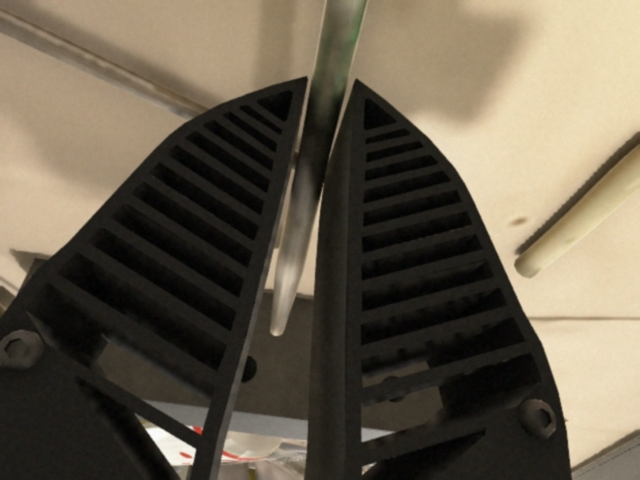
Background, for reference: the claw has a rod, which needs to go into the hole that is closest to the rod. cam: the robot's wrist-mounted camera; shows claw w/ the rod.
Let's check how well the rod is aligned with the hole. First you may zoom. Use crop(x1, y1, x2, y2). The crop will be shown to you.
crop(210, 270, 340, 400)
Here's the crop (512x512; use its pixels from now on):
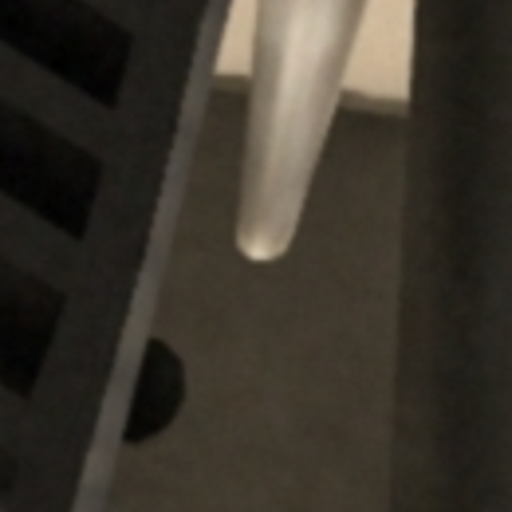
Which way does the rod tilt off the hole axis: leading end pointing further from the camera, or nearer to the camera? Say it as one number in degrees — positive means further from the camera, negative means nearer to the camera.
-0.2
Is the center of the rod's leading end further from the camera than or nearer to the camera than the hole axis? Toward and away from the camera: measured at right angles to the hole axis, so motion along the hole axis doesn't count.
further
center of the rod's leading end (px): (263, 233)
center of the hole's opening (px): (132, 388)
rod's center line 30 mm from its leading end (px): (304, 40)
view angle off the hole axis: 17.6 degrees
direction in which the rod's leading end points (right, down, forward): [-0.16, 0.54, 0.83]
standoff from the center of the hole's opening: 29 mm
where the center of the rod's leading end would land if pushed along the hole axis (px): (234, 362)
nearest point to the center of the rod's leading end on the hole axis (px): (143, 261)
